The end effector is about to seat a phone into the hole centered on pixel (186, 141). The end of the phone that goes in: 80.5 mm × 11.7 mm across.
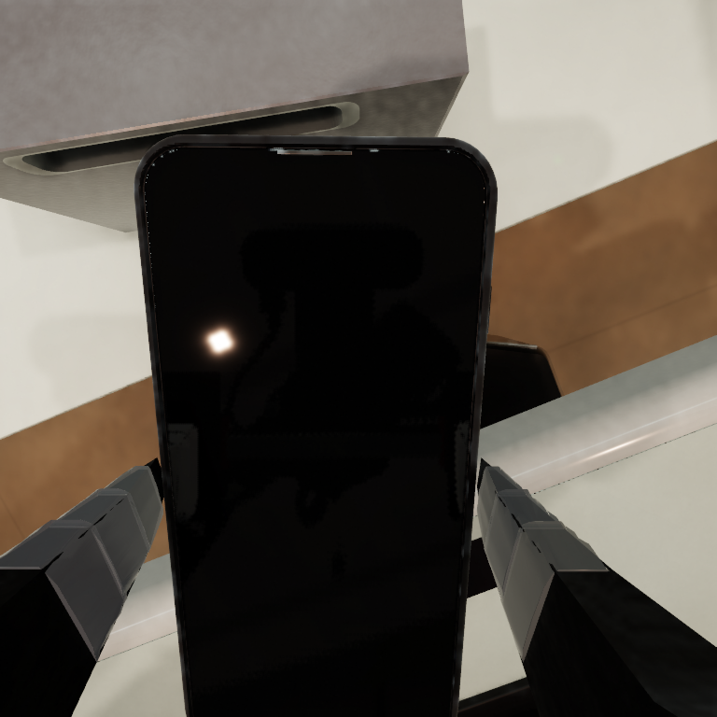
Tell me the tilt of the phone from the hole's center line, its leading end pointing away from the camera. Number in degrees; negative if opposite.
-5
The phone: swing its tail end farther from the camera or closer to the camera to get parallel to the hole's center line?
Closer
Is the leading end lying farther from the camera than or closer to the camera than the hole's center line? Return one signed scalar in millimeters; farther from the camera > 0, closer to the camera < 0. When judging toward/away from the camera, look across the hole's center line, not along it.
-23.8
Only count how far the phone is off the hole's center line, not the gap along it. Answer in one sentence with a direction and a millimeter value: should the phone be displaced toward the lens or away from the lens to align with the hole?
It should be displaced 23.8 mm away from the lens.
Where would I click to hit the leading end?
(316, 139)
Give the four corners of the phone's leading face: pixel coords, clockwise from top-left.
(155, 129), (473, 133), (461, 147), (176, 144)
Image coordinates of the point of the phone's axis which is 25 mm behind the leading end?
(318, 255)
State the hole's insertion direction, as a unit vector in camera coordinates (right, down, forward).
[-0.15, -0.98, -0.15]
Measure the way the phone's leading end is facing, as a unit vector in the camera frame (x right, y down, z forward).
[0.01, -0.98, -0.20]
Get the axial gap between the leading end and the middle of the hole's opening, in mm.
10.9
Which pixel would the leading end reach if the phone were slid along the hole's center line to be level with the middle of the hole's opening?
(308, 86)
